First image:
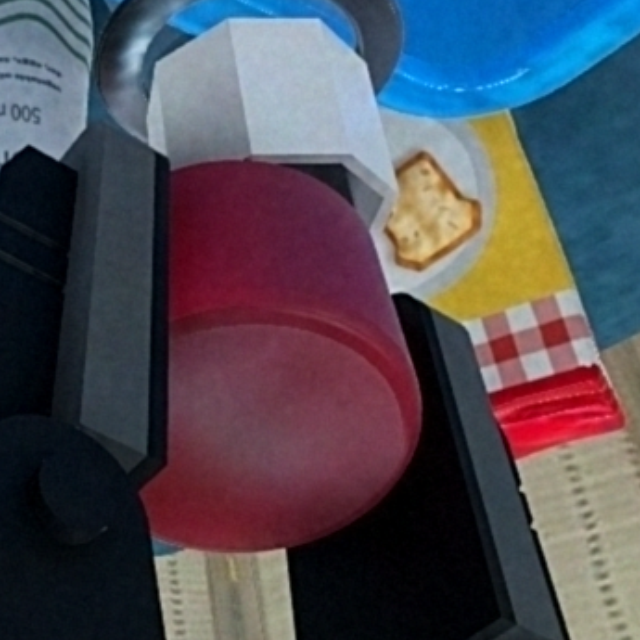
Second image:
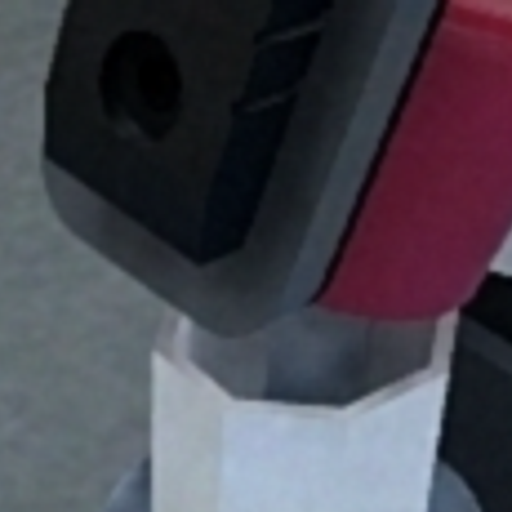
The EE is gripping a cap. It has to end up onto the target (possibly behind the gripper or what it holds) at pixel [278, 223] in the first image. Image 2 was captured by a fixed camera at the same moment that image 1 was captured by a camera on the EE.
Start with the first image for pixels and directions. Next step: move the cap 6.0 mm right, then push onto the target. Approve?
Not yet. Tilt the cap's rear end 22° to the far side, pivoting on its leading end. Then make that move, and guide it straight on.

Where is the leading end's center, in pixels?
[226, 289]

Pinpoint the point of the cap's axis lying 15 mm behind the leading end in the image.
[240, 396]

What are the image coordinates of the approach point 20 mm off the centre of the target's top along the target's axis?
[311, 405]

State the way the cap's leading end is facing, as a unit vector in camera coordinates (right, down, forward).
[-0.01, -0.56, 0.83]

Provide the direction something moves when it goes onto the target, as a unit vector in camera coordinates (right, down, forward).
[-0.08, -0.82, 0.56]

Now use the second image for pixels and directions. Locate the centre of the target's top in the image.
[307, 323]

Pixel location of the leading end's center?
[309, 195]

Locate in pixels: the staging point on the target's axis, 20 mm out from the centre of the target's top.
[328, 63]

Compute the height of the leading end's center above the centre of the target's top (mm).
6.9

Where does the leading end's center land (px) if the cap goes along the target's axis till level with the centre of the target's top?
[302, 277]

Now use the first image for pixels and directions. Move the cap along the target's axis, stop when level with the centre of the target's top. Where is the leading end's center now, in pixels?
[218, 230]
